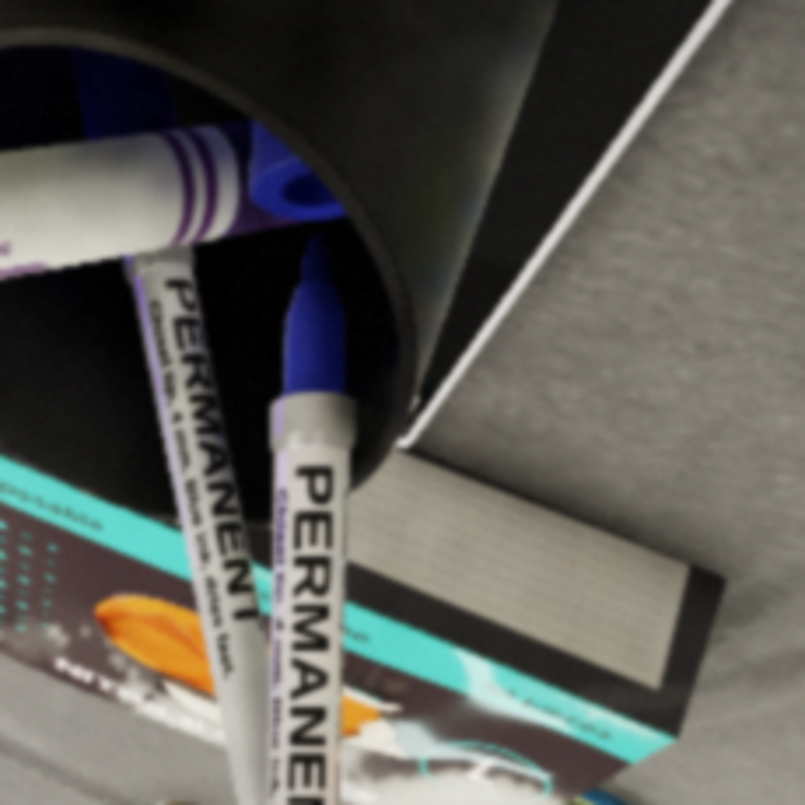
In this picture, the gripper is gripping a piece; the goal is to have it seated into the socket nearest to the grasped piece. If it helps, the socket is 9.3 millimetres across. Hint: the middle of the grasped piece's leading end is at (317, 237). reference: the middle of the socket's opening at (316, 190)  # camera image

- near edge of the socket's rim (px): (317, 173)
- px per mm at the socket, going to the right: 7.1
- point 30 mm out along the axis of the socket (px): (309, 408)
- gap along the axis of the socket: 7.8 mm
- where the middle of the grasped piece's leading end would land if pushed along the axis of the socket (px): (318, 179)
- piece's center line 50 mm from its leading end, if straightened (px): (305, 598)
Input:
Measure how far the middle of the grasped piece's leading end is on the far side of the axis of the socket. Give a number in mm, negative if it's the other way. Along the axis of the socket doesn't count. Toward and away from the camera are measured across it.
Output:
-3.2
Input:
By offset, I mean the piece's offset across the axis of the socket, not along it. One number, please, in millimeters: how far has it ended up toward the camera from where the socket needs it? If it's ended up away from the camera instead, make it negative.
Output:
+3.2 mm
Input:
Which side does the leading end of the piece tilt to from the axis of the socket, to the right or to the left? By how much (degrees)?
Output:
0 degrees
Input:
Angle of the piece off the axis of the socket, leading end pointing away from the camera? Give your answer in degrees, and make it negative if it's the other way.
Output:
1
